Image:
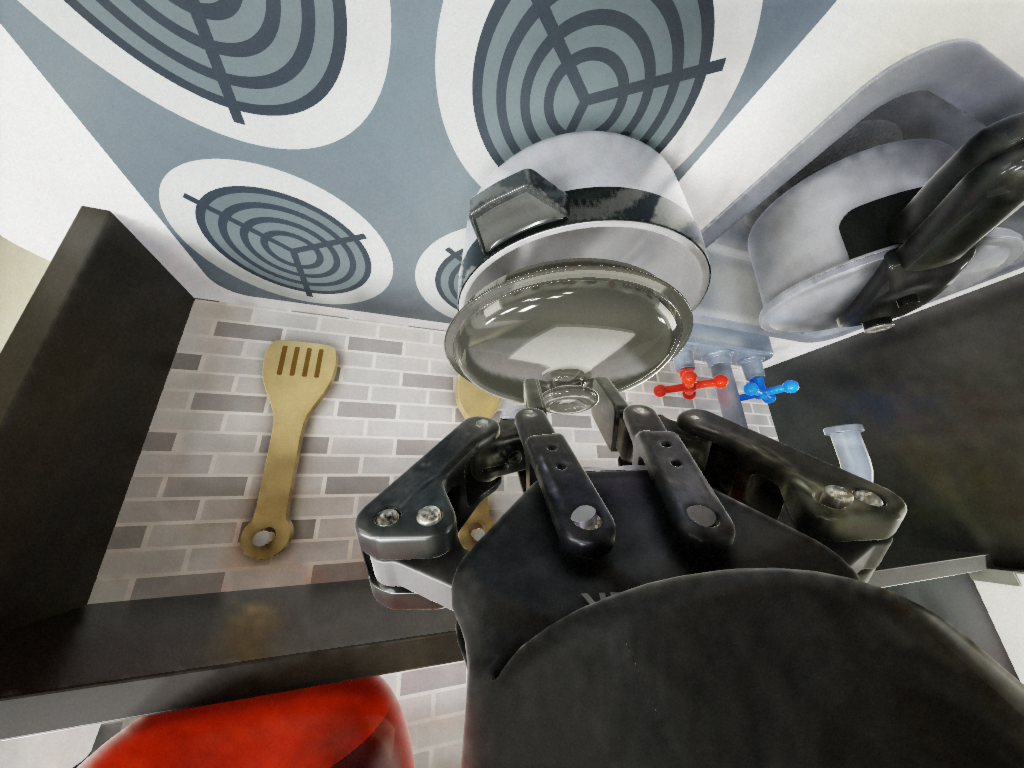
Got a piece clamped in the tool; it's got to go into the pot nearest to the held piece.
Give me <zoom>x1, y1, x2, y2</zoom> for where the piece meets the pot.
<zoom>310, 0, 870, 560</zoom>
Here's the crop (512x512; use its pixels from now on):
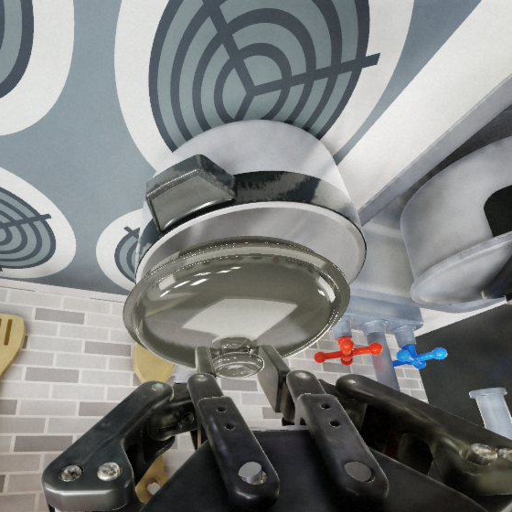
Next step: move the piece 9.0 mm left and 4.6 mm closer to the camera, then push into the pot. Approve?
Not yet. That move goes the wrong way. Swing the piece's tail end 5 degrees farther from the camera, pivoting on its leading end. Move the piece 9.0 mm right and 4.6 mm closer to the camera. Then slide it straight in.
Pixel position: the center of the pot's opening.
x=243, y=287
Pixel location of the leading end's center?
x=230, y=308
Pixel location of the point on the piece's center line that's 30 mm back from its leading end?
x=234, y=355
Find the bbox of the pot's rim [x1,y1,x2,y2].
[142, 207, 359, 329]
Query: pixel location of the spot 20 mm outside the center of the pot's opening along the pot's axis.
x=247, y=318
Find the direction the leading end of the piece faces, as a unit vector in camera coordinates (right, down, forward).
[-0.02, -0.91, 0.42]
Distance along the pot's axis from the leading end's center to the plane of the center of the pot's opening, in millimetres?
10.0 mm
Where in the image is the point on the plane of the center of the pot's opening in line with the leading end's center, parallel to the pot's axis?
x=228, y=293
